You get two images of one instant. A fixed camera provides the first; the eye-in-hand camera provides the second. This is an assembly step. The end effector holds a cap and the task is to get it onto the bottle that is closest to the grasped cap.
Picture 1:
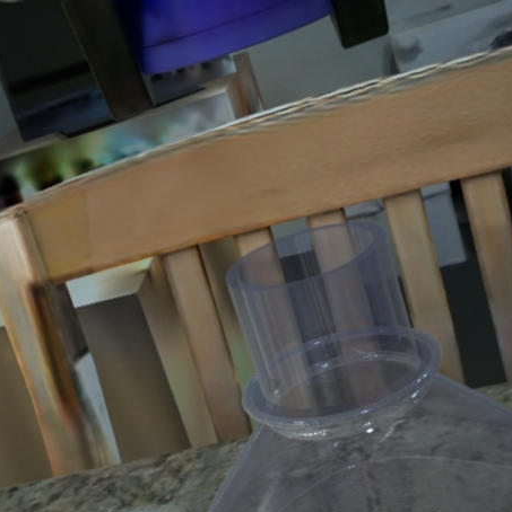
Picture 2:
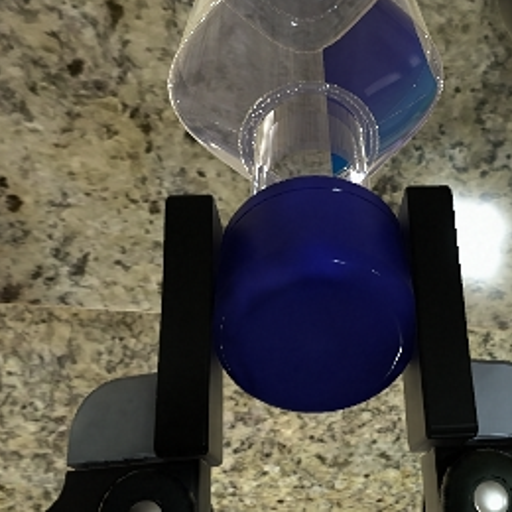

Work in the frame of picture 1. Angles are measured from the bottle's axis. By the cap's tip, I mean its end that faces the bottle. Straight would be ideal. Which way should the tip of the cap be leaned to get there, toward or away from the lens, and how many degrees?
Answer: Away from the lens, 2°

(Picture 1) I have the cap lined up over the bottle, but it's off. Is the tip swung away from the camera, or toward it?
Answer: Toward the camera.

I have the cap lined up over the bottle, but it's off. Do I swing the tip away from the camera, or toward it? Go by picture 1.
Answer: Away from the camera.

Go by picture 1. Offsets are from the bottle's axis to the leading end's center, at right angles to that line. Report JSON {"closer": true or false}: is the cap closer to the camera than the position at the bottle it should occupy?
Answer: {"closer": false}
